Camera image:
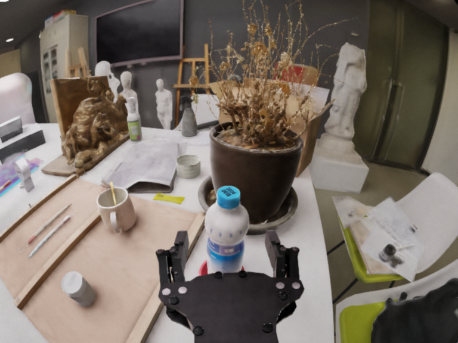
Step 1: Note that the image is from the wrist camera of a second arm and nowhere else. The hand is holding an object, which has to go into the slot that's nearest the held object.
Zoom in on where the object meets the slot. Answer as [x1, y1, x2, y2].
[0, 150, 100, 250]
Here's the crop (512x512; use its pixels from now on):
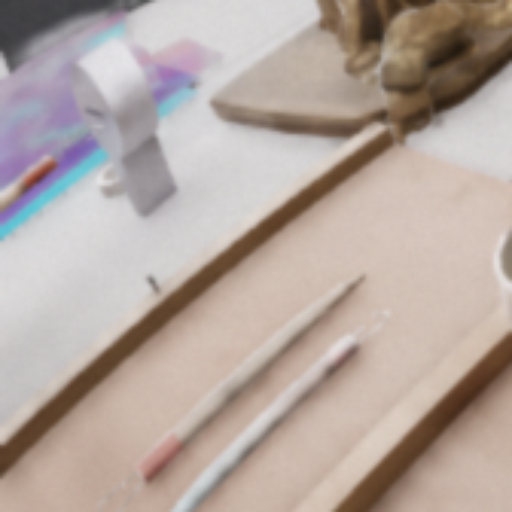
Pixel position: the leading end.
(97, 126)
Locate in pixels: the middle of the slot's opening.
(95, 112)
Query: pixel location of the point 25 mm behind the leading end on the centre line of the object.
(74, 144)
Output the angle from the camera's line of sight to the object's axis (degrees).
73
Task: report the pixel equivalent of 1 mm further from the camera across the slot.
0.4
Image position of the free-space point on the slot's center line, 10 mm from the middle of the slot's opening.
(85, 119)
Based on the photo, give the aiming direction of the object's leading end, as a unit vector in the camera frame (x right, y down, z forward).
[0.14, -0.51, 0.85]
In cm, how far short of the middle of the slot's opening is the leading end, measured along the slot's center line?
Hard to tell from this far: roughly 0.00 to 5.00 cm. A closer look would help.
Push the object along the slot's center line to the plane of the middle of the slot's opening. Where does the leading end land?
(99, 124)
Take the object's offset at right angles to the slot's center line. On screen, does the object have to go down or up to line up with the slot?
Up
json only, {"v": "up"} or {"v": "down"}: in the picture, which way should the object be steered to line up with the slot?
{"v": "up"}
